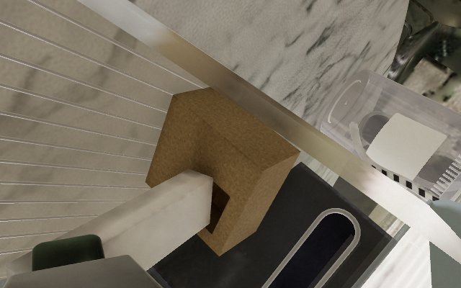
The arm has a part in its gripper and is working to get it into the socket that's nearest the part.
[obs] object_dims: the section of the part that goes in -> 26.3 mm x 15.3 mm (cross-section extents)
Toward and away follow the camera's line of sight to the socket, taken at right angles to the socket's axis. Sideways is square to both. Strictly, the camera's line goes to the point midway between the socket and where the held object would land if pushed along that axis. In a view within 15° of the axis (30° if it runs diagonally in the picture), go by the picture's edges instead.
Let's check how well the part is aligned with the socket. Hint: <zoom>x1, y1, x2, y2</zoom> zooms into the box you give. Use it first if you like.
<zoom>30, 38, 280, 288</zoom>
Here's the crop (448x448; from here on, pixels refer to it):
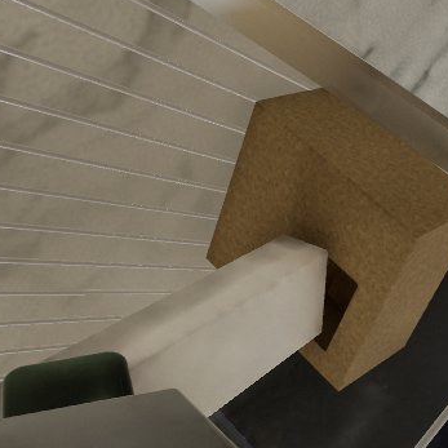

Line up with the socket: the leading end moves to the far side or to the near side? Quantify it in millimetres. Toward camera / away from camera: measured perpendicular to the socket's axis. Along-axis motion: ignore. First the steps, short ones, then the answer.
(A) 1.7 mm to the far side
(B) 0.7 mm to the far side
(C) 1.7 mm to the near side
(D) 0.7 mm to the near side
Leading end at [303, 283], socket at [320, 299]
Gap along the axis ≈ 1.6 mm
Pushed straight in, it lands at [307, 281]
Its miss has a component of 4.0 px to the far side
Scale that way ≈ 2.38 px/mm
Offset = 4.0 / 2.38 = 1.7 mm
Answer: C

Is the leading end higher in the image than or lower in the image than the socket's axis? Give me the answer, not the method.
higher

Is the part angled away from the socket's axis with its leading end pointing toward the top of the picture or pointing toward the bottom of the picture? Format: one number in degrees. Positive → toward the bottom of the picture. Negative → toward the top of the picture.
-4

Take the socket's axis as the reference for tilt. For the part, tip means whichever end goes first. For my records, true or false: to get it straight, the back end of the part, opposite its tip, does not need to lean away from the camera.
False

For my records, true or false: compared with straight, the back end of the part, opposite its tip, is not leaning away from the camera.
True

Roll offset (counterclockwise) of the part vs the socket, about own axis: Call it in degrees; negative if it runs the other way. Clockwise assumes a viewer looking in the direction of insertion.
+20

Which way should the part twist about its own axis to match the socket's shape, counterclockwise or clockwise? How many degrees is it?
clockwise, 20 deg
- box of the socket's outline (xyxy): [287, 245, 358, 352]
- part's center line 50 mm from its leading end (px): [175, 364]
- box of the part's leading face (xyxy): [279, 233, 329, 332]
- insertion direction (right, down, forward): [0.62, -0.24, 0.74]
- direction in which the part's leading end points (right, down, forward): [0.52, -0.27, 0.81]
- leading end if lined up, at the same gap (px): [317, 301]
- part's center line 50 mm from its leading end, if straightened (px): [156, 354]
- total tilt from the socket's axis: 7 deg
